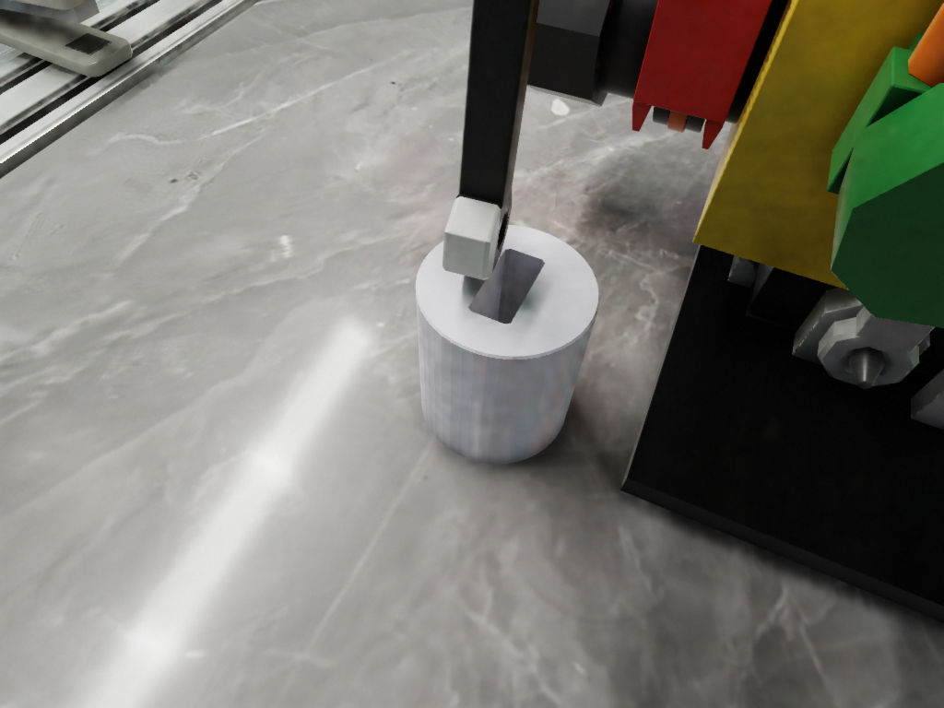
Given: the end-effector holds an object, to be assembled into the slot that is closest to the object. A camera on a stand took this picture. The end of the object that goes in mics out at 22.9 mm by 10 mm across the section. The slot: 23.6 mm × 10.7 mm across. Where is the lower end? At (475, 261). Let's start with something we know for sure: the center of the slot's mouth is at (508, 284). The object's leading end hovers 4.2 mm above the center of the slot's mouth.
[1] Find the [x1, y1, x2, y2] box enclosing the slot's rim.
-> [466, 247, 546, 325]

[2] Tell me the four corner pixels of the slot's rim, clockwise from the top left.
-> (506, 247), (546, 261), (509, 325), (466, 309)

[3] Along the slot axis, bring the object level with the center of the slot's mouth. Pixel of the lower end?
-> (474, 274)

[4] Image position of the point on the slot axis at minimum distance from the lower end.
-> (509, 271)

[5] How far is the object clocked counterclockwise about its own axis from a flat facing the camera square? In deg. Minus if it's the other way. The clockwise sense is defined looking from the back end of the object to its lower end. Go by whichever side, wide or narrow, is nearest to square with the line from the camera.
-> -12

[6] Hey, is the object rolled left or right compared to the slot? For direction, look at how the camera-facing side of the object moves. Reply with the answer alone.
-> right

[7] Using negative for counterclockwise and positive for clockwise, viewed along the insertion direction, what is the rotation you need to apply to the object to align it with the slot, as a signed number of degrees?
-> +9°

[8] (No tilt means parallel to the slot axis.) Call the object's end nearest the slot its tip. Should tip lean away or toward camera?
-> away

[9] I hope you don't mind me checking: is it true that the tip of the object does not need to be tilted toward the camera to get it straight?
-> Yes

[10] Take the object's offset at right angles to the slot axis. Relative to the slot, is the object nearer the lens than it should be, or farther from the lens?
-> Farther

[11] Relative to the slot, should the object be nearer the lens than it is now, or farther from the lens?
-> Nearer
